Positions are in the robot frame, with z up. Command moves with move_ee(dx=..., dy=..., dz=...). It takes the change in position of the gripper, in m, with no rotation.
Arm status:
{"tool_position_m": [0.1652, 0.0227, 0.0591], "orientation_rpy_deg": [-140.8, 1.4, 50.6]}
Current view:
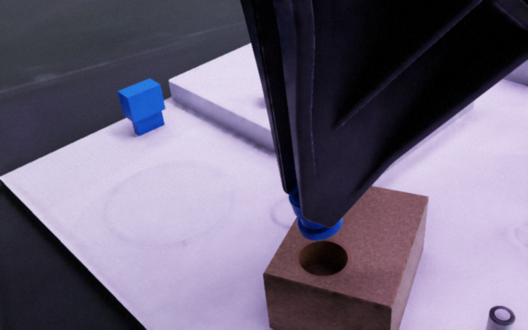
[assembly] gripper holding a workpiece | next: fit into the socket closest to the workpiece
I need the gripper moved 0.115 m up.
move_ee(dx=0.0000, dy=0.0000, dz=0.1150)

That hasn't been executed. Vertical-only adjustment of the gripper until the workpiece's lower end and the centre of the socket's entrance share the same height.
move_ee(dx=0.0000, dy=0.0000, dz=-0.0155)
